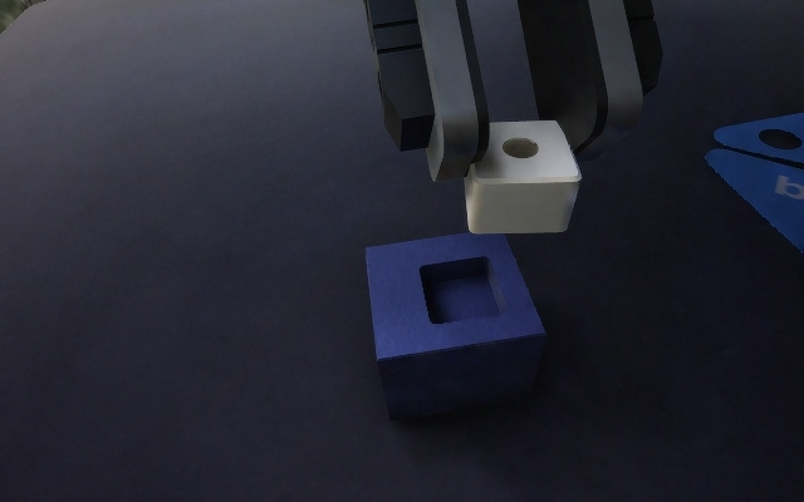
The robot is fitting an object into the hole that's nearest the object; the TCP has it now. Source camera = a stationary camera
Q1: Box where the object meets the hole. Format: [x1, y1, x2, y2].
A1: [330, 70, 670, 410]
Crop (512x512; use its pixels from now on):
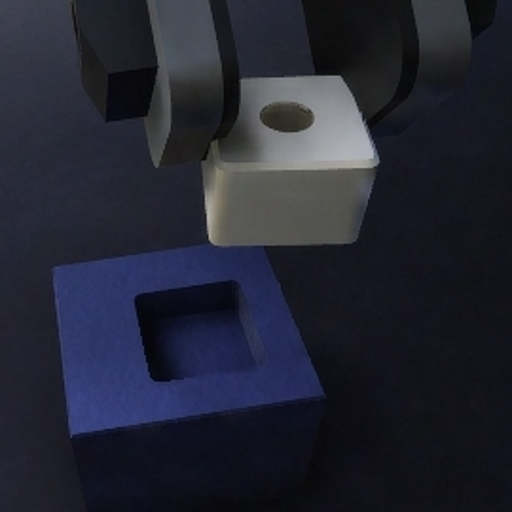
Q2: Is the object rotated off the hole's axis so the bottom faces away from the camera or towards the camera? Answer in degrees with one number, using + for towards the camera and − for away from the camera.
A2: -1
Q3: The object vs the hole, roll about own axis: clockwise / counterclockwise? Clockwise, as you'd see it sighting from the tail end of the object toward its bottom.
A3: clockwise
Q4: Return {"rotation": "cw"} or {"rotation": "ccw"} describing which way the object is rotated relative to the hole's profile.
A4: {"rotation": "cw"}
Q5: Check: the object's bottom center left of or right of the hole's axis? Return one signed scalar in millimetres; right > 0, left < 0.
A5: 8.8
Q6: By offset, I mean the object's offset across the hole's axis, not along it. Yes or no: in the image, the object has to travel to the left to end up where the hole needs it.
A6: Yes
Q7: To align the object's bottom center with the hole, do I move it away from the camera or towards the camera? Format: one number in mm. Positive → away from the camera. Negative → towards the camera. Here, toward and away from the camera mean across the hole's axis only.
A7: 1.2
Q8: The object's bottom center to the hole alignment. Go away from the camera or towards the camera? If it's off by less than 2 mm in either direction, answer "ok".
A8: ok
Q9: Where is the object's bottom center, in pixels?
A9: (273, 199)
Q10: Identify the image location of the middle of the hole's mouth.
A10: (197, 328)
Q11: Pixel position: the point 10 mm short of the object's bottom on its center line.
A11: (284, 131)
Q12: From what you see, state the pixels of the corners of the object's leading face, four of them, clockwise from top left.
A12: (200, 158), (331, 154), (358, 247), (209, 250)
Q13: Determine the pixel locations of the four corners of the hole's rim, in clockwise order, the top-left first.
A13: (132, 294), (238, 278), (270, 365), (151, 383)
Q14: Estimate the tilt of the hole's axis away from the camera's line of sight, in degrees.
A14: 39
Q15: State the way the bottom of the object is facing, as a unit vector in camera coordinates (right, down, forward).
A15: [0.06, 0.67, 0.74]
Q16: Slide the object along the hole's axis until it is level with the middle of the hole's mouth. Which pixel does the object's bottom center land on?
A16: (256, 339)
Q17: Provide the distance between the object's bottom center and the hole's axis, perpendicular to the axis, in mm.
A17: 8.9
